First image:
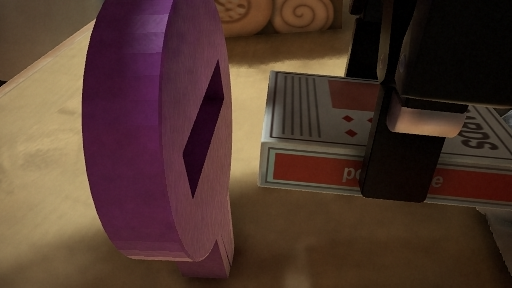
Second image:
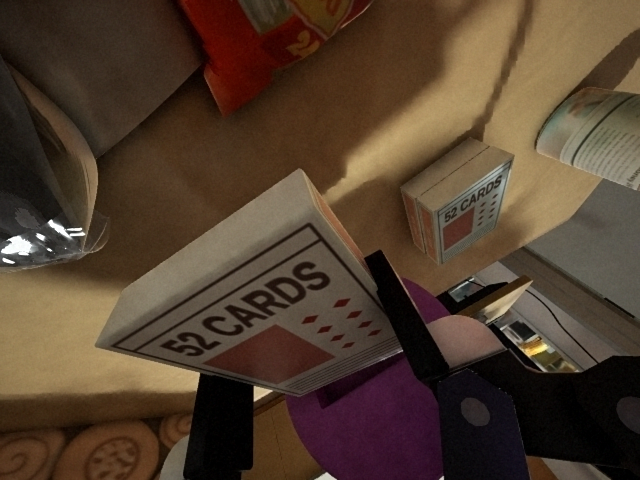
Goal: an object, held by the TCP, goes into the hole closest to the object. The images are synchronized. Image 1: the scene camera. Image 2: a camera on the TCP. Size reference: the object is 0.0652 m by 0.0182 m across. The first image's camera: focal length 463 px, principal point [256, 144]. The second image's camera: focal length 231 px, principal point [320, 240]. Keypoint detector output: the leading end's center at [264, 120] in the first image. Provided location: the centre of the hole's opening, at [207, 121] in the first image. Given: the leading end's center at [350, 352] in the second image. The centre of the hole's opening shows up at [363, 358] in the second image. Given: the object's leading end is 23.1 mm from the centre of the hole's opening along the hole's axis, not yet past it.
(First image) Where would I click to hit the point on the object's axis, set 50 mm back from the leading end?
[393, 132]

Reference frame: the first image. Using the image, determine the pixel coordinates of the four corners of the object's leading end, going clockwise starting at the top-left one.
[270, 69], [267, 106], [257, 187], [260, 140]

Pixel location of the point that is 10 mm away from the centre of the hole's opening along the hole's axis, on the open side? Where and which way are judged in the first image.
[231, 121]

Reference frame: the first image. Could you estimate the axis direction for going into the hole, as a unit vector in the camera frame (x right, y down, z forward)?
[-0.99, 0.00, 0.14]

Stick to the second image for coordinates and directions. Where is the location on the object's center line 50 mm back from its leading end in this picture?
[291, 316]

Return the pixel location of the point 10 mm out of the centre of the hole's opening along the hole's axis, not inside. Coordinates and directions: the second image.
[357, 356]

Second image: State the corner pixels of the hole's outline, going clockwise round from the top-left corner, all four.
[308, 371], [401, 310], [426, 343], [321, 410]

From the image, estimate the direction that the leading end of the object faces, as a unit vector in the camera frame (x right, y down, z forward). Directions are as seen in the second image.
[0.50, 0.58, 0.65]

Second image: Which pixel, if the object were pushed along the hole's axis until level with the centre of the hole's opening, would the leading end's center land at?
[363, 358]

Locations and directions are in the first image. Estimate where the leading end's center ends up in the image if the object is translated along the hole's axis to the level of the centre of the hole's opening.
[206, 121]

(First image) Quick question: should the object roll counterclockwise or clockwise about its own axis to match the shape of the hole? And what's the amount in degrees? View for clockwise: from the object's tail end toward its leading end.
Counterclockwise, 8°

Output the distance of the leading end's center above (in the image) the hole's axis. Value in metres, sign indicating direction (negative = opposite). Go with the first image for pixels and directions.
0.0001

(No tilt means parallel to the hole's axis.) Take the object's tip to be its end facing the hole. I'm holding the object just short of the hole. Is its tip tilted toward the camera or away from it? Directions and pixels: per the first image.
Toward the camera.

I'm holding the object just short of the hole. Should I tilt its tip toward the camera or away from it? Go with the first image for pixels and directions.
Away from the camera.

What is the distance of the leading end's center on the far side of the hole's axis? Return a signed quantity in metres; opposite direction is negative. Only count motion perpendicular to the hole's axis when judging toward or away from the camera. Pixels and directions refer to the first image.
-0.0002

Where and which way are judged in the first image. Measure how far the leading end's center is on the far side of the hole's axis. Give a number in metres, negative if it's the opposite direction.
-0.0002

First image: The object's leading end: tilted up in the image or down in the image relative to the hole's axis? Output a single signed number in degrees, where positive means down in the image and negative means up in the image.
-6

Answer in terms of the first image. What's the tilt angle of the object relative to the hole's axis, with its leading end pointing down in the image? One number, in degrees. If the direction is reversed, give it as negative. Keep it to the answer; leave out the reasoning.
-6

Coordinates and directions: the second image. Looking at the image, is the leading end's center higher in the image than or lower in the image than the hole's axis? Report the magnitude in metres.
0.0000 m
